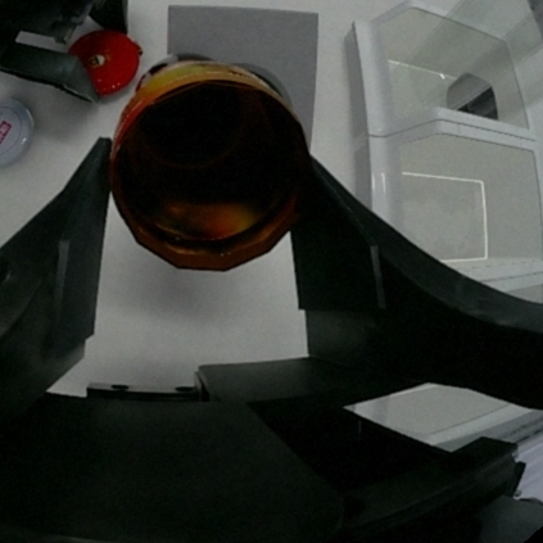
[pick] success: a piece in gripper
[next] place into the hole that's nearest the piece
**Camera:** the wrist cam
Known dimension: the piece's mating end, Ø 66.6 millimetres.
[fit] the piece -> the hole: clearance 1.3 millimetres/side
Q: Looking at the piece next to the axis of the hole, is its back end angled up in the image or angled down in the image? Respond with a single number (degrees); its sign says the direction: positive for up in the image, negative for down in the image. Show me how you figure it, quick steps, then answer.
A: Leading end at (185, 102)
50 mm back along its center line: (191, 119)
If it were straight, that would be at (192, 117)
The difference has a component of 1.5 px down in the image
At about 1.88 px/mm, that's 1.5 / 1.88 = 0.8 mm
Its back end leans asin(0.8 / 50) = 1° that way, so its leading end points up in the image
Final answer: -1

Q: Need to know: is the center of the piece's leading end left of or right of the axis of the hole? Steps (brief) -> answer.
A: Leading end at (185, 102), hole at (239, 121)
Gap along the axis ≈ 1.8 mm
Pushed straight in, it lands at (185, 102)
Its miss has a component of 54.3 px left
Scale that way ≈ 1.48 px/mm
Offset = 54.3 / 1.48 = 36.7 mm
Final answer: Left

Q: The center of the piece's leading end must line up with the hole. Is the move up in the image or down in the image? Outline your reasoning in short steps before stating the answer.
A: Leading end at (185, 102), hole at (239, 121)
Gap along the axis ≈ 1.8 mm
Pushed straight in, it lands at (185, 102)
Its miss has a component of 19.5 px up in the image
Scale that way ≈ 1.48 px/mm
Offset = 19.5 / 1.48 = 13.2 mm
Final answer: Down

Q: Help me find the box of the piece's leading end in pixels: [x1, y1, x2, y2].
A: [137, 54, 232, 148]

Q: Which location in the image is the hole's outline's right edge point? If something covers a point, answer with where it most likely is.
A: (287, 121)

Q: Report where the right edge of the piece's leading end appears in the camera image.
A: (232, 102)

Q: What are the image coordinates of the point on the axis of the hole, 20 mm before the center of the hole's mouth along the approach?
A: (245, 128)
